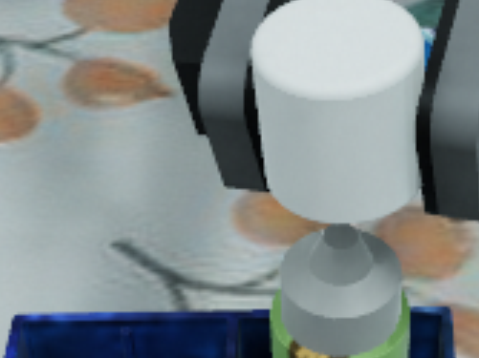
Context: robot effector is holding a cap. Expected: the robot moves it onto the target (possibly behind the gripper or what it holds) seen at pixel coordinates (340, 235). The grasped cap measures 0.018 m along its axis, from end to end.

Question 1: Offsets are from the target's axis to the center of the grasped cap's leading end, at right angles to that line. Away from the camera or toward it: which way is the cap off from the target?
toward
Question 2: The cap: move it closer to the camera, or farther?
Farther
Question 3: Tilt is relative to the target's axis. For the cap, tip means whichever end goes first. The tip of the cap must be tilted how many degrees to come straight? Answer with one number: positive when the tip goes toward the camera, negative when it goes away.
-2.3°
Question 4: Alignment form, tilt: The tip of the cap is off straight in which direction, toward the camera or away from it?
The tip is off straight by 2.3° toward the camera.
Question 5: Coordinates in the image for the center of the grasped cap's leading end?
(346, 170)
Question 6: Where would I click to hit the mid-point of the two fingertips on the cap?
(359, 110)
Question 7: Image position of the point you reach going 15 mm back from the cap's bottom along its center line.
(338, 62)
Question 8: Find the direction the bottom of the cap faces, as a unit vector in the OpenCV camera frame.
[0.03, 0.74, 0.67]
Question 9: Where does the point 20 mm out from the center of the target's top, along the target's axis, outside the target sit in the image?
(341, 112)
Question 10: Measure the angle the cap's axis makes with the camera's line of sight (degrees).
48.5°
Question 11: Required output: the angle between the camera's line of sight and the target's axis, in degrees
43.6°
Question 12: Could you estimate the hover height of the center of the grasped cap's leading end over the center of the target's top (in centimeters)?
1.60 cm
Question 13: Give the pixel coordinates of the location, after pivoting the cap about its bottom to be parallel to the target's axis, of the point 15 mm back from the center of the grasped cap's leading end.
(347, 66)
